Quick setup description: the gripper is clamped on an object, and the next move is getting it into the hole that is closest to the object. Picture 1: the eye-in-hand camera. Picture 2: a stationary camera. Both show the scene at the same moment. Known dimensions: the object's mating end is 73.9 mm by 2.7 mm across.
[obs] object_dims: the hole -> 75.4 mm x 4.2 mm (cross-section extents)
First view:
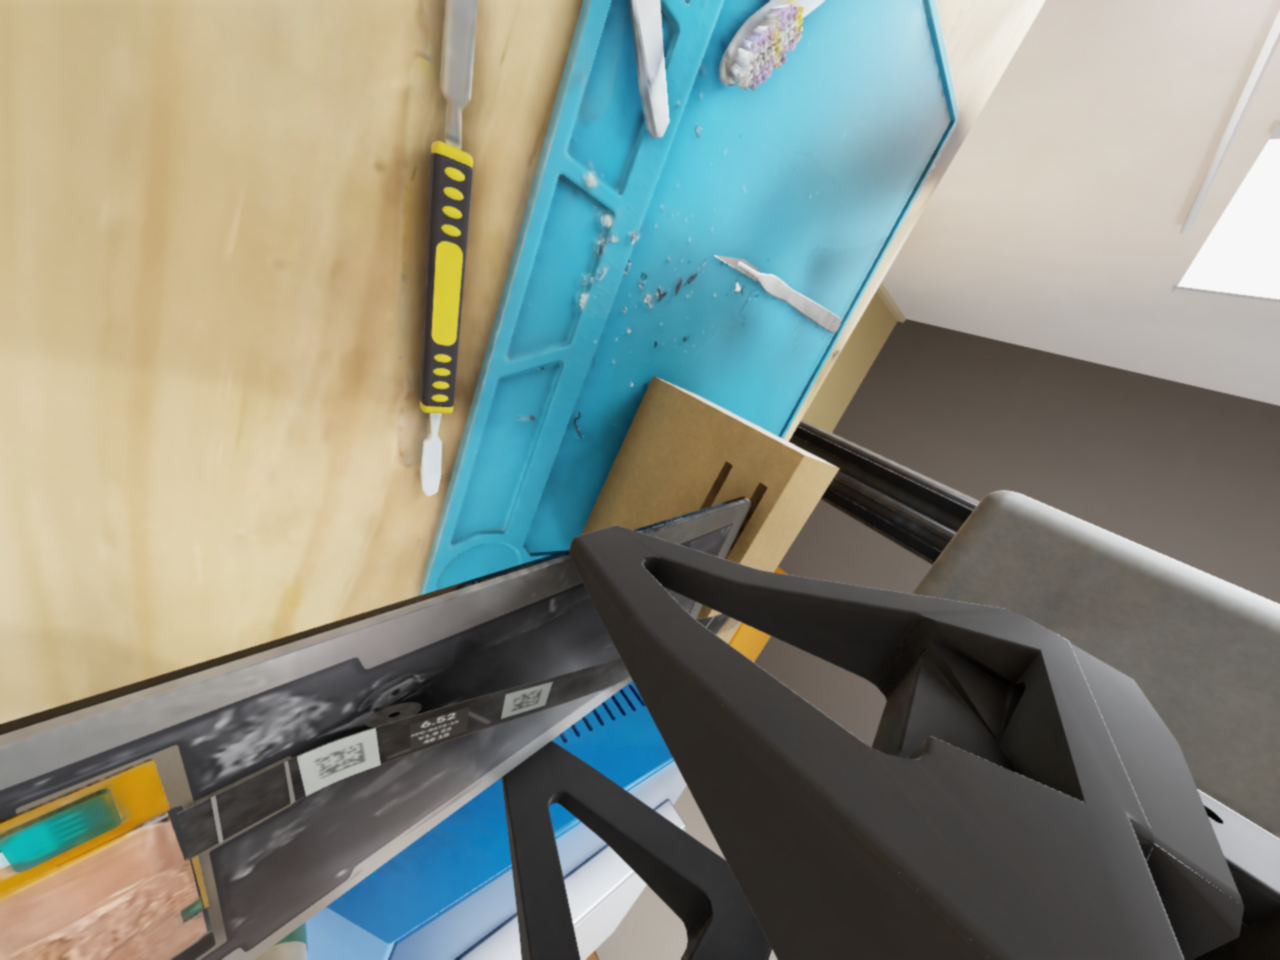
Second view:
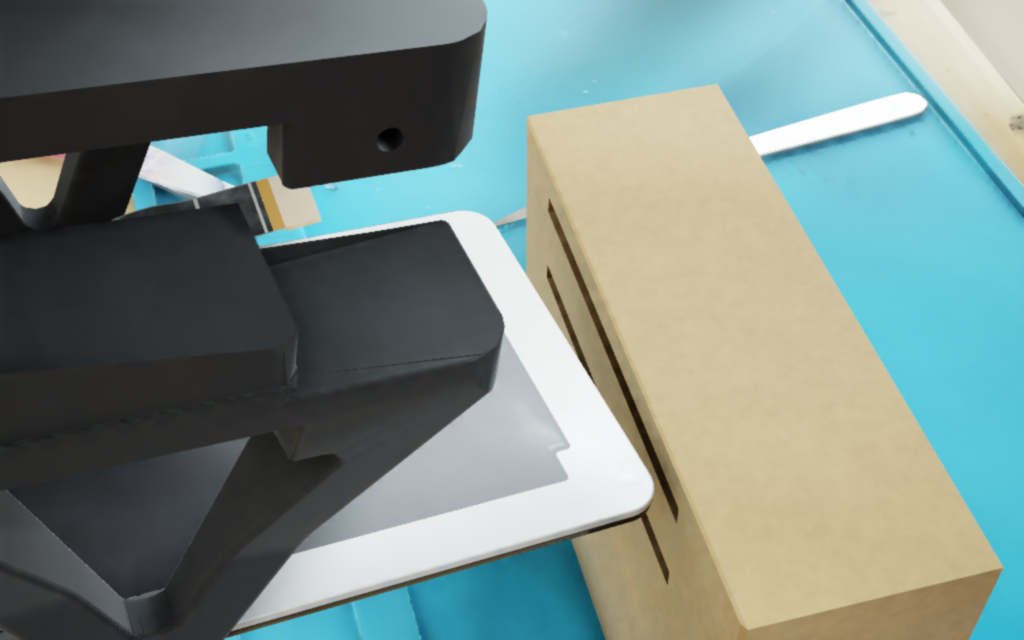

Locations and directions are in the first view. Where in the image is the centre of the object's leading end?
[714, 574]
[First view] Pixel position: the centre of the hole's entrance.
[719, 561]
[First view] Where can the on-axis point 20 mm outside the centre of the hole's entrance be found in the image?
[691, 564]
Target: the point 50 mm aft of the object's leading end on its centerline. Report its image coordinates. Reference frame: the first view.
[632, 620]
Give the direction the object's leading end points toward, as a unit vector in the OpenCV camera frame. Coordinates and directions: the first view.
[0.64, -0.10, 0.76]
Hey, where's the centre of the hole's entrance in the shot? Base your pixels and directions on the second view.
[606, 344]
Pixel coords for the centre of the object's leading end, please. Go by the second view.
[566, 344]
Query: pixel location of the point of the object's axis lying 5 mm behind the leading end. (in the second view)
[540, 350]
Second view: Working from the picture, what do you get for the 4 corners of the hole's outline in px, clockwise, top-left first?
[548, 195], [679, 508], [676, 524], [548, 211]
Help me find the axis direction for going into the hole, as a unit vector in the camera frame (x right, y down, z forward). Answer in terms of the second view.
[0.97, -0.19, 0.17]
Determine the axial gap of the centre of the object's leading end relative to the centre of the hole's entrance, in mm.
8.1 mm
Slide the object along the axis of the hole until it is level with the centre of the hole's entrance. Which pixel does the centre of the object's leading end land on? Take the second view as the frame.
[611, 335]
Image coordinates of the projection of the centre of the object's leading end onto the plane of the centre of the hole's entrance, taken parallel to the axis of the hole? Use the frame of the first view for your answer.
[724, 573]
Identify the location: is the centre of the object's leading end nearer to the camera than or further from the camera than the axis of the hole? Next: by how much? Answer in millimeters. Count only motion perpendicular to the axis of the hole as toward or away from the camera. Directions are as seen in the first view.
Nearer, 1.9 mm
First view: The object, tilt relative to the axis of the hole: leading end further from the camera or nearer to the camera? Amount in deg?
0°
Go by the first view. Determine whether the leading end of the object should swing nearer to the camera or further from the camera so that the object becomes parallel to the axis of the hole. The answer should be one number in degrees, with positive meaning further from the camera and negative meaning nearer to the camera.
0
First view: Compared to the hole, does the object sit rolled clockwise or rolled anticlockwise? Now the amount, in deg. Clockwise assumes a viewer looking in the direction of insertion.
Anticlockwise, 1°
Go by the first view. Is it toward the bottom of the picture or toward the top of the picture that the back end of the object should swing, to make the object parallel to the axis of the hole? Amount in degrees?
Up, 12°
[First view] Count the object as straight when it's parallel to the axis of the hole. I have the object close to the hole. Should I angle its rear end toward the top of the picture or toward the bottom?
Top
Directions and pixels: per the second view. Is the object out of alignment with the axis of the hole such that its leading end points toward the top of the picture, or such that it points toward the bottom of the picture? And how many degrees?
Up, 1°
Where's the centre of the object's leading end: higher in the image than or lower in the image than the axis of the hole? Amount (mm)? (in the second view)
Higher, 1.3 mm
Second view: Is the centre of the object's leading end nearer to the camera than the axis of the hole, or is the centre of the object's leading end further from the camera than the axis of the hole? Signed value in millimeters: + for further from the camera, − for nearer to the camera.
-5.1
